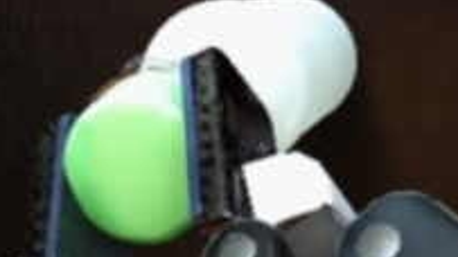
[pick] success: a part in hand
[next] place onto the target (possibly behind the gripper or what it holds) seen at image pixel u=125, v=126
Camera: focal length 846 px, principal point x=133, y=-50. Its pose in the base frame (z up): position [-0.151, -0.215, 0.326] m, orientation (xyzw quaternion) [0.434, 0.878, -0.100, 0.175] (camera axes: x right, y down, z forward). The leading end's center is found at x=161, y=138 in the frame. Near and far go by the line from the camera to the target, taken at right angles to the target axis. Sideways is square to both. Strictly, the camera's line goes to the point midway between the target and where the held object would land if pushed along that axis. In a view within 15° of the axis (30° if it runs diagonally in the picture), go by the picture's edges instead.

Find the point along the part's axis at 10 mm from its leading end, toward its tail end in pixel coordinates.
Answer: x=146, y=156
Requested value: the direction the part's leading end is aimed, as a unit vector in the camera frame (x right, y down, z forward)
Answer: [0.29, -0.09, 0.95]
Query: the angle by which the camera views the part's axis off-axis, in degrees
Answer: 23
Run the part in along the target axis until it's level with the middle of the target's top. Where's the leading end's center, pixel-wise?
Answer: x=197, y=121
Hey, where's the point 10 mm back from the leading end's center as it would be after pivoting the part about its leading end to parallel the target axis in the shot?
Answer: x=140, y=149
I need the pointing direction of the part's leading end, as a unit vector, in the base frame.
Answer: [-0.02, -0.16, -0.99]
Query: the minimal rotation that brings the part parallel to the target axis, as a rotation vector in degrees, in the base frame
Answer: [9, -1, 0]
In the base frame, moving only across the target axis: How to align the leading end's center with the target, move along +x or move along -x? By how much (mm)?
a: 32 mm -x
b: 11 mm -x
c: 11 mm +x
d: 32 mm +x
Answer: c
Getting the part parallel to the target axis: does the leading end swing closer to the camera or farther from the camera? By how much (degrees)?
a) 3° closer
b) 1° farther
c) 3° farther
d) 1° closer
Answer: a
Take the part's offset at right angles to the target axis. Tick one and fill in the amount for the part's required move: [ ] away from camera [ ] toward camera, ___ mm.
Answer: Away from camera, 15 mm
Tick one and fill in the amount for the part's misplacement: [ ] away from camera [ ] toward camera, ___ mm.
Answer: Toward camera, 15 mm
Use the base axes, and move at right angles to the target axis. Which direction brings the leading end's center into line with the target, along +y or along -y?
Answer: -y
